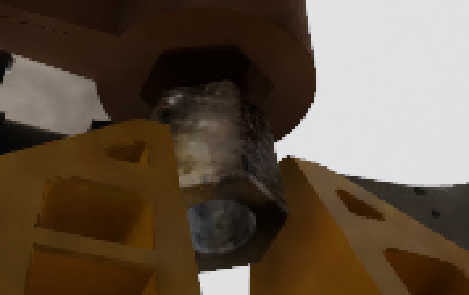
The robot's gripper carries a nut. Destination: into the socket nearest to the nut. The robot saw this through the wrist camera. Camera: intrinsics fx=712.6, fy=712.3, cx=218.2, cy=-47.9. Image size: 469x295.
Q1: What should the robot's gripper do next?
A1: Swing the nut's rear end 5.3 degrees left and 7.1 degrees farther from the camera, pivoting on its leading end. Shift the nut 5.7 mm closer to the camera. Then guide it straight in.
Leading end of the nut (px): (205, 128)
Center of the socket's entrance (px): (206, 90)
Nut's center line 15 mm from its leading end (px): (214, 205)
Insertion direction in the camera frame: [0.00, -0.58, 0.81]
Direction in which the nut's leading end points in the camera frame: [-0.09, -0.48, 0.87]
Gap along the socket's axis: 2.5 mm
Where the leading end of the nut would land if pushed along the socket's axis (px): (205, 115)
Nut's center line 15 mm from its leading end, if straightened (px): (203, 214)
